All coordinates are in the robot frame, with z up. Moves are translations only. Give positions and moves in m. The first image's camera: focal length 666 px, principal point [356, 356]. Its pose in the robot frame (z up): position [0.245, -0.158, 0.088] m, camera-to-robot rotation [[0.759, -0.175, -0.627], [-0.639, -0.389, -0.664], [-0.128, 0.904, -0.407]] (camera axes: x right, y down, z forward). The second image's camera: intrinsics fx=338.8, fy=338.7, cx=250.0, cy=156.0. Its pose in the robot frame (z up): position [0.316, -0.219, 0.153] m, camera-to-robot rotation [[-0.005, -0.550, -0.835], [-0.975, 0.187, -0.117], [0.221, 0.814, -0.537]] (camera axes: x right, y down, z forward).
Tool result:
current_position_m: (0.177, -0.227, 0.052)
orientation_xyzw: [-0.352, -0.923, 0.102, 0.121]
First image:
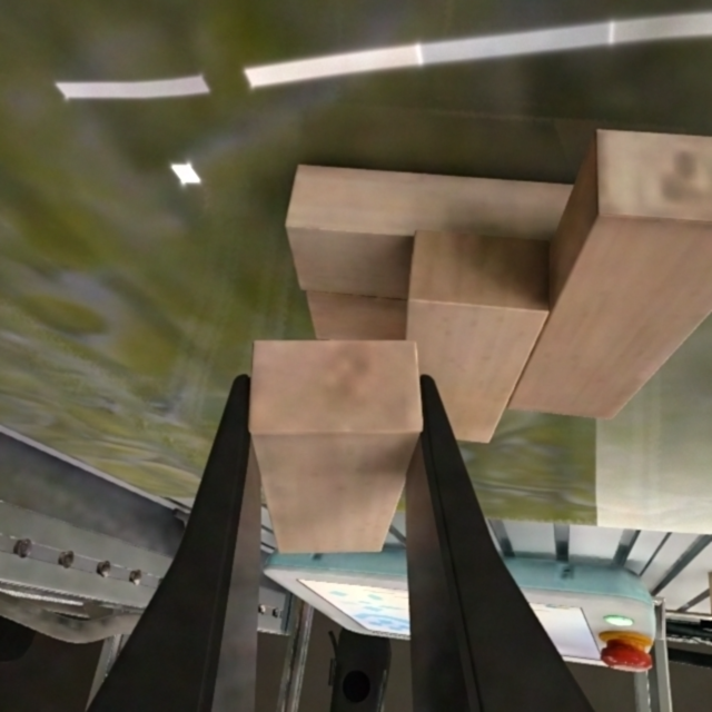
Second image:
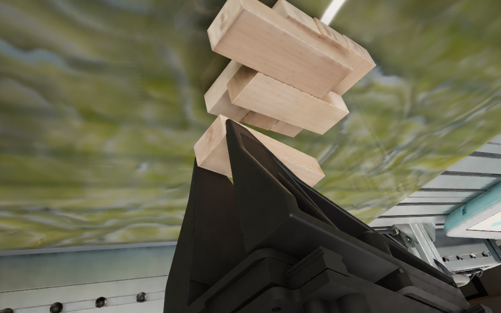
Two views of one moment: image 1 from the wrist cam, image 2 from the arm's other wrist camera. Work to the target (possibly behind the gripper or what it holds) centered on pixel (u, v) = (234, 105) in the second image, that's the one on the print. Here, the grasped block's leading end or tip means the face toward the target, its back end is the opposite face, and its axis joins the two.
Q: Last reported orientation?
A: [-0.352, -0.923, 0.102, 0.121]
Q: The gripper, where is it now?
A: (0.177, -0.227, 0.052)
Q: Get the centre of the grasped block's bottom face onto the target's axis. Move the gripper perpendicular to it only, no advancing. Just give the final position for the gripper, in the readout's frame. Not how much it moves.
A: (0.183, -0.219, 0.052)
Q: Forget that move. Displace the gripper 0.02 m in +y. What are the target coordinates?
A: (0.177, -0.207, 0.052)
